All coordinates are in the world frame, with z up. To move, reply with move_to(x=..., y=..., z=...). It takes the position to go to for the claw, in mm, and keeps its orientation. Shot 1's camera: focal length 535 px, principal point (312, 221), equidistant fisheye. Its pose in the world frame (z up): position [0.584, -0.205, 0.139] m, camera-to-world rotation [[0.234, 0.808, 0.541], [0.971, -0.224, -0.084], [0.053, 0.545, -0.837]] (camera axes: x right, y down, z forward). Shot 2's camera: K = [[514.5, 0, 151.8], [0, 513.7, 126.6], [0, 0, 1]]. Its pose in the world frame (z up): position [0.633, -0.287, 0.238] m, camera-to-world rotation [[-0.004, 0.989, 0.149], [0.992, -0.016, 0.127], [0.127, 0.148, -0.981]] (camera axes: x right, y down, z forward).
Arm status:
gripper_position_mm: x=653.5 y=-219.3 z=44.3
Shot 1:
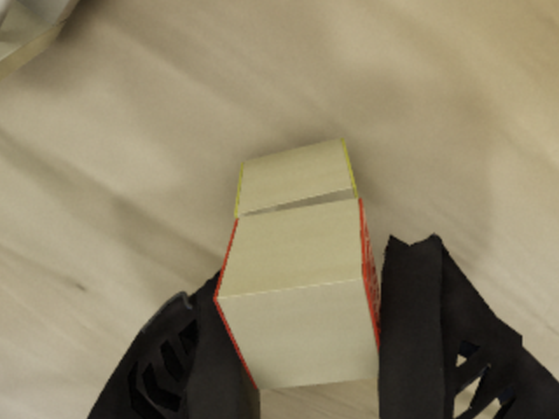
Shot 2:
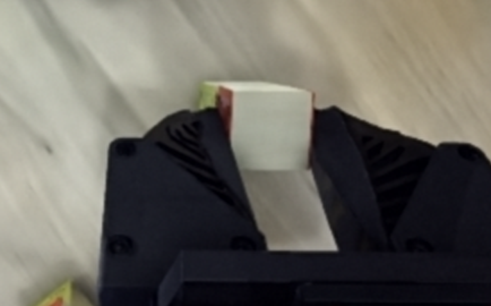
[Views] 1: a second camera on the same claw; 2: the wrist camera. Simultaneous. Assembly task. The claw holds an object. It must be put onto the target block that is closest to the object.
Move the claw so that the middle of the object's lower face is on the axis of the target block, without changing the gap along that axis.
move_to(x=653.8, y=-219.8, z=44.3)
